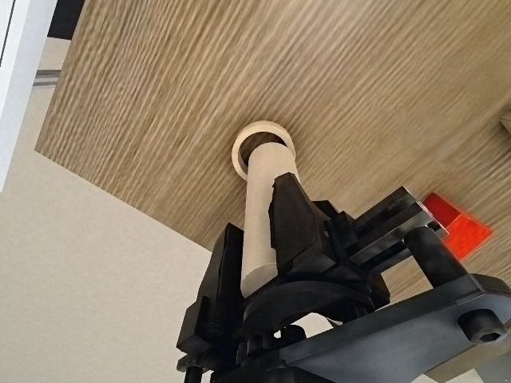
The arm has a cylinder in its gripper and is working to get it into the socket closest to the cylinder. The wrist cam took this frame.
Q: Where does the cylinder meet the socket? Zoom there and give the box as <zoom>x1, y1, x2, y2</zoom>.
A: <zoom>220, 80, 340, 200</zoom>
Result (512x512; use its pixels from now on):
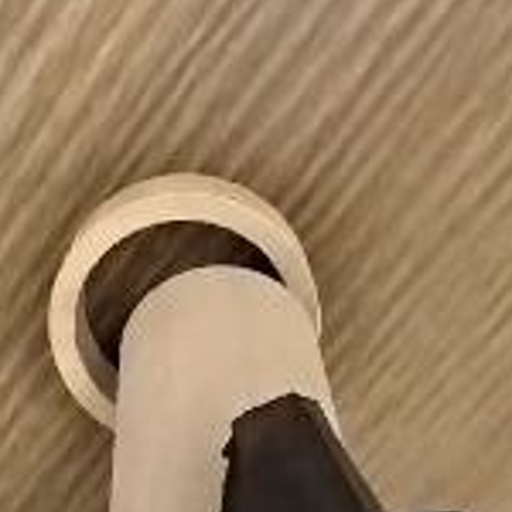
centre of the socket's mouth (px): (183, 329)
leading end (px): (218, 355)
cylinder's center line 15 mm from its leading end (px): (222, 407)
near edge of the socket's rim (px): (183, 219)
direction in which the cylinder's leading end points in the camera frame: [0.01, -0.57, 0.82]
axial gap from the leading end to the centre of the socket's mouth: 2.9 mm
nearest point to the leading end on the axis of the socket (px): (183, 335)
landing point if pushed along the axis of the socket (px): (217, 348)
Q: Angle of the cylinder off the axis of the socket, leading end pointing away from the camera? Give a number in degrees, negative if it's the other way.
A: -8.7
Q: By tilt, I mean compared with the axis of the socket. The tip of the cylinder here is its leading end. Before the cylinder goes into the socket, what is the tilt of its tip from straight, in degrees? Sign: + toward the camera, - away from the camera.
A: +8.7°
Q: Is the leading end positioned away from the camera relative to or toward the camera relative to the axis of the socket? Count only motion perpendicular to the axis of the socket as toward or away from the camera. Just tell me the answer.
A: away
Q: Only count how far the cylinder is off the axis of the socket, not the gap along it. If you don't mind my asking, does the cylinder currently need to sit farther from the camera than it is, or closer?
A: closer
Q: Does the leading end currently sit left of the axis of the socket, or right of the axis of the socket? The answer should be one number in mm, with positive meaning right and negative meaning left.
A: 5.2
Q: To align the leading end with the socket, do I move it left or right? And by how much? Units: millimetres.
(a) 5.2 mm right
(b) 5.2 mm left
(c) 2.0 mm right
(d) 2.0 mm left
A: b
